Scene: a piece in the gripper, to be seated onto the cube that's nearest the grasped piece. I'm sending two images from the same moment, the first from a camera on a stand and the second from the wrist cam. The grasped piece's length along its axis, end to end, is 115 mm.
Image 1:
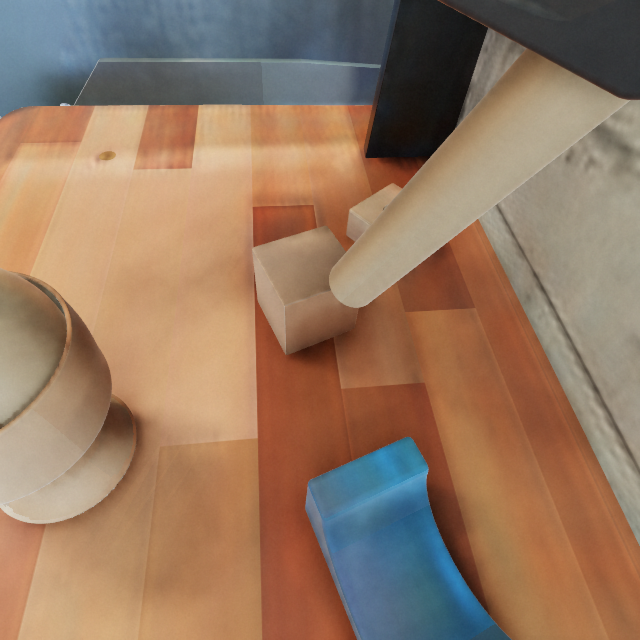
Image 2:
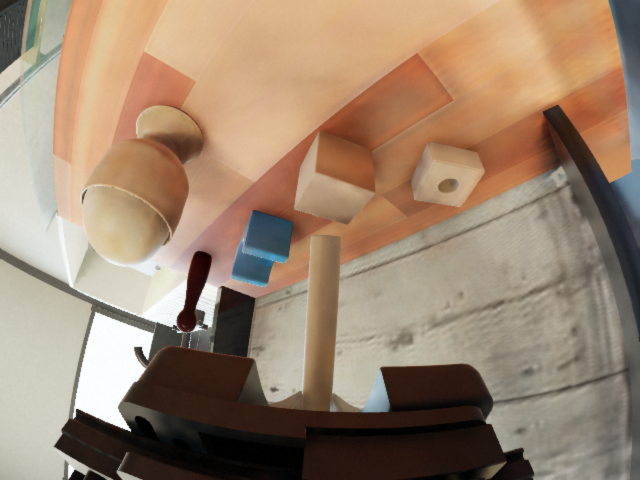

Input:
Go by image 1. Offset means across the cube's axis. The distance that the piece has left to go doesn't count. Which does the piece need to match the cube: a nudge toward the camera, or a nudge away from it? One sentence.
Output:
It needs a nudge away from the camera.
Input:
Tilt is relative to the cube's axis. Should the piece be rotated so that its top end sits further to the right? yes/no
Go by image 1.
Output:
no
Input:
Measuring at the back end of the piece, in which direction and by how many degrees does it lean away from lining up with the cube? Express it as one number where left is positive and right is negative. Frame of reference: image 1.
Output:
-20.0°
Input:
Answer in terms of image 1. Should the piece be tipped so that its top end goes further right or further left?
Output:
left
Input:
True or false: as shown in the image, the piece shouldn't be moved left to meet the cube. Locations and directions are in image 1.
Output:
False
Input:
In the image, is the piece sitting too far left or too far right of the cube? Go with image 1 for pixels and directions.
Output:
Right
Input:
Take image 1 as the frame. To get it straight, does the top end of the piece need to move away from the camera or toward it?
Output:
Away
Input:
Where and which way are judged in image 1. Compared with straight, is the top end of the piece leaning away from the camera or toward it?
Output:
Toward
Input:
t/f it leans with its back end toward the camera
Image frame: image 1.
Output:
true
